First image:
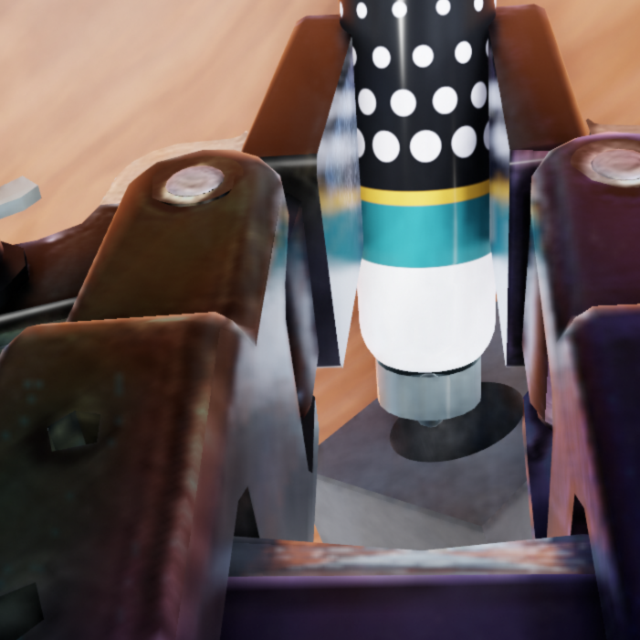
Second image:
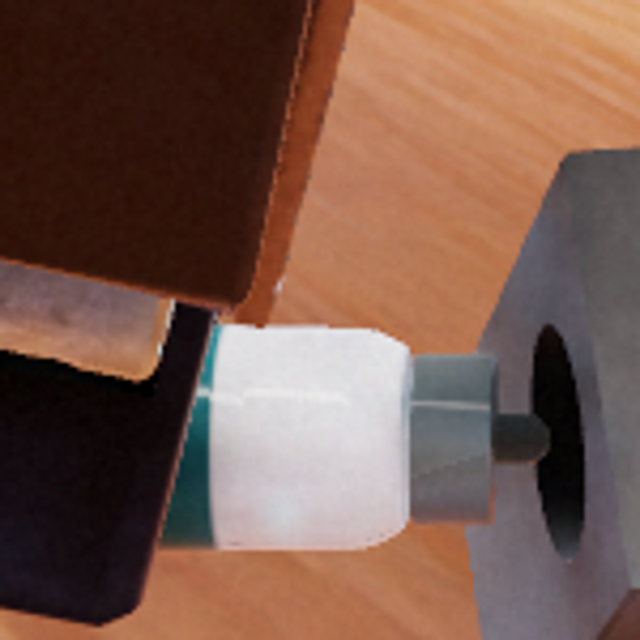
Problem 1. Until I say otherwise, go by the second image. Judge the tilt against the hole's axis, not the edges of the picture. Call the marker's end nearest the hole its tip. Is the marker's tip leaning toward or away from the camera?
It's leaning toward the camera.
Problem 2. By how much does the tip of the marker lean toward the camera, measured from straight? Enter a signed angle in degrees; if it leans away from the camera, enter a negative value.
14°
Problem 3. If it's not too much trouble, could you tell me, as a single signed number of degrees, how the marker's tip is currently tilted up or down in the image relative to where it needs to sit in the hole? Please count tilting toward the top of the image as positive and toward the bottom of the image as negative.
-6°
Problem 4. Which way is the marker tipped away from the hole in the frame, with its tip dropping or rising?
dropping
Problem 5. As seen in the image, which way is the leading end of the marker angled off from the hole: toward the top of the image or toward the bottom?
bottom
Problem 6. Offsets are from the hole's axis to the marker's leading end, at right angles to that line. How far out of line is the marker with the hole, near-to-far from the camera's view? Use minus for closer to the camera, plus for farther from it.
-4 mm
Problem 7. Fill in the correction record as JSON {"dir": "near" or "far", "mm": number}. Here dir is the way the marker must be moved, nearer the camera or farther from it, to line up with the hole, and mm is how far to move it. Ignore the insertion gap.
{"dir": "far", "mm": 4}
